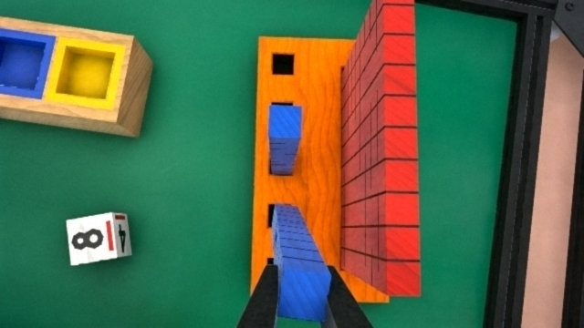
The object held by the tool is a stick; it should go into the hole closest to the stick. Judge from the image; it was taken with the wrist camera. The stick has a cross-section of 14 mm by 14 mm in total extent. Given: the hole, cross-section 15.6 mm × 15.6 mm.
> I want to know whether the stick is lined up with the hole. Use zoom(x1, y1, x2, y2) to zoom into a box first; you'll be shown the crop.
zoom(240, 160, 340, 260)
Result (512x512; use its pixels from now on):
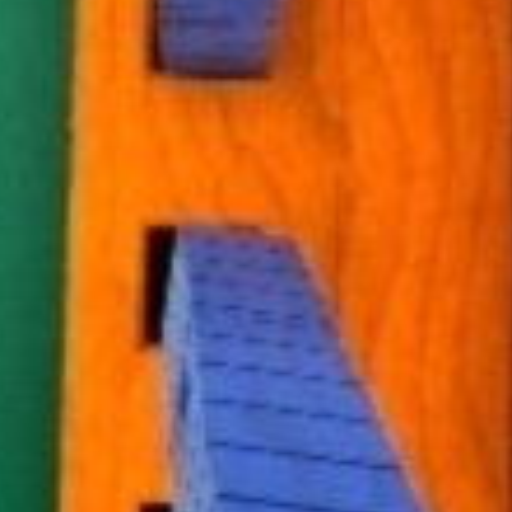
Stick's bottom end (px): (229, 287)
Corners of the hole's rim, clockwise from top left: (142, 221), (265, 223), (263, 349), (139, 346)
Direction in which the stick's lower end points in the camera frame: [-0.06, -0.04, 1.00]
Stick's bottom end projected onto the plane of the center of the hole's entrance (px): (224, 294)
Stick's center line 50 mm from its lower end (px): (249, 373)
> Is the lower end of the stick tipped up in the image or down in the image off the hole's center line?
Up
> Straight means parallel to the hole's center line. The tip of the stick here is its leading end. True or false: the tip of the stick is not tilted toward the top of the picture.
False
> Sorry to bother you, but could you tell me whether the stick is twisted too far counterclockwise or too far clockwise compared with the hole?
Clockwise
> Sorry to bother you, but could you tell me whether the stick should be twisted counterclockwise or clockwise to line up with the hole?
Counterclockwise
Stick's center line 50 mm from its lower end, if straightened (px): (238, 272)
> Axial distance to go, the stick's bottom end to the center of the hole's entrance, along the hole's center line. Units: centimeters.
Can't tell exactly when looking along the axis: about 2.10 to 5.20 cm. A side view would help.
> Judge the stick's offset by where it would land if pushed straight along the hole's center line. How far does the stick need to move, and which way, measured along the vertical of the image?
1.3 mm toward the top
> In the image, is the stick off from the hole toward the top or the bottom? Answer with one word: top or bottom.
bottom
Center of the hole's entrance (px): (202, 285)
